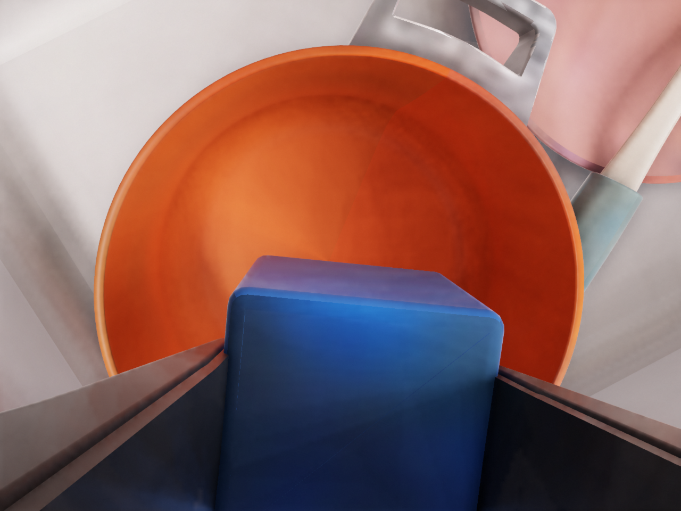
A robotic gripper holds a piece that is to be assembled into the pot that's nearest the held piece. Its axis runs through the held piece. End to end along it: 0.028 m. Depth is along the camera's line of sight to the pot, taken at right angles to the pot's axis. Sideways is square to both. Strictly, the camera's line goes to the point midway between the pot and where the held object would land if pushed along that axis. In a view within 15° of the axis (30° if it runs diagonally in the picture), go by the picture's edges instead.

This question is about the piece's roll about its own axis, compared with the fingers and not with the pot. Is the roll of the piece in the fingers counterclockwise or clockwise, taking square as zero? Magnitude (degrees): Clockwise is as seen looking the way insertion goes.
0°
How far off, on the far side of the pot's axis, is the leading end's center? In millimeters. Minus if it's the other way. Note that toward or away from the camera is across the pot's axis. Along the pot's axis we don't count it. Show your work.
Leading end at (341, 354), pot at (350, 303)
Gap along the axis ≈ 11.0 mm
Pushed straight in, it lands at (334, 333)
Its miss has a component of 20.9 px farther from the camera
Scale that way ≈ 5.64 px/mm
Offset = 20.9 / 5.64 = 3.7 mm
Answer: 3.7
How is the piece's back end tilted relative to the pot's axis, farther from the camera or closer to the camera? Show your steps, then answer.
If it were straight, the piece would be seen about 20° from end-on
It's seen about 18° from end-on
Its back end leans 20 - 18 = 2° closer to the camera, so its leading end points farther from the camera
Answer: Closer
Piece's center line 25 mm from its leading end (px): (353, 424)
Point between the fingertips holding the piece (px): (340, 376)
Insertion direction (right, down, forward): [-0.11, -0.15, 0.98]
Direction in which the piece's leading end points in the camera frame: [-0.05, -0.13, 0.99]
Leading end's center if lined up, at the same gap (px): (360, 320)
